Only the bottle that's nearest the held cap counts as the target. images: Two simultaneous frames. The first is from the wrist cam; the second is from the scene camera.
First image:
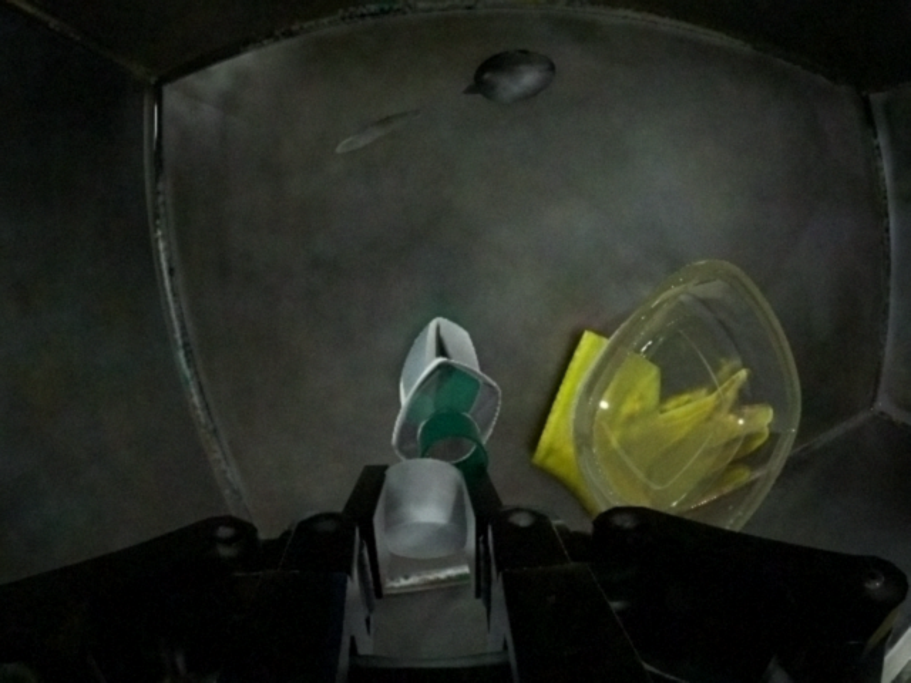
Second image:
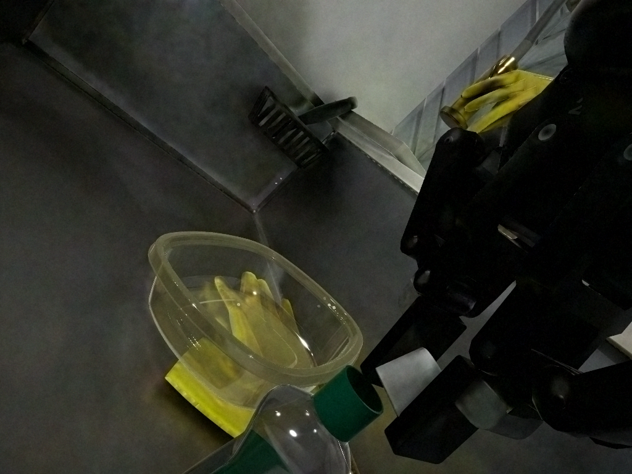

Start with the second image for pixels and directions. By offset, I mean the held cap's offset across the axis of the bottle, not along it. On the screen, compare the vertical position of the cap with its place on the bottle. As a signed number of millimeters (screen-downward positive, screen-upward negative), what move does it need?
-8 mm
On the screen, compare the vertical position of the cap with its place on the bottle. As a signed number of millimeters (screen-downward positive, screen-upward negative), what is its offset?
+8 mm
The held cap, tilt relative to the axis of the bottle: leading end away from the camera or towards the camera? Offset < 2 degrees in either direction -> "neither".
Towards
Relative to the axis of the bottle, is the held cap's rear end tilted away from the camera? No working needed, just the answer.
Yes
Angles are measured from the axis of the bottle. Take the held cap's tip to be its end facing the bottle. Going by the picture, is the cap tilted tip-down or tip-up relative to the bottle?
tip-up
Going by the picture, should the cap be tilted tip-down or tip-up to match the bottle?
tip-down
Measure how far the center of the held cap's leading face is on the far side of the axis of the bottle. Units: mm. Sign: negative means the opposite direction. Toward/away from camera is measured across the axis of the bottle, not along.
-4
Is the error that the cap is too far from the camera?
No
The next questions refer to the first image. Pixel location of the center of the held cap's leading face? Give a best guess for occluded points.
(422, 482)
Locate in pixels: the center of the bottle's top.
(454, 464)
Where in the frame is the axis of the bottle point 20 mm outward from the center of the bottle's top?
(461, 503)
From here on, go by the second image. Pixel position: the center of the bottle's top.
(364, 388)
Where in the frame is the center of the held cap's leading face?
(390, 401)
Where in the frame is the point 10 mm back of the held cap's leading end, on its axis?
(416, 388)
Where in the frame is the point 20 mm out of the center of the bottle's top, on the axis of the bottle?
(404, 353)
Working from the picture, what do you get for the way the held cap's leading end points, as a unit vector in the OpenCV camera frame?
[-0.91, 0.41, -0.02]
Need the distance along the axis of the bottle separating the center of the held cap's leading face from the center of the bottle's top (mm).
6
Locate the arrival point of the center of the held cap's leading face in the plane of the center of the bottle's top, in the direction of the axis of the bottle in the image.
(376, 412)
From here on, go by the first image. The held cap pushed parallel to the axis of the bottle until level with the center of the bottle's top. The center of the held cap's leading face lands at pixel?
(421, 470)
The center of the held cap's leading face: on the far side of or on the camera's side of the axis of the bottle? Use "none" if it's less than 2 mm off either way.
none
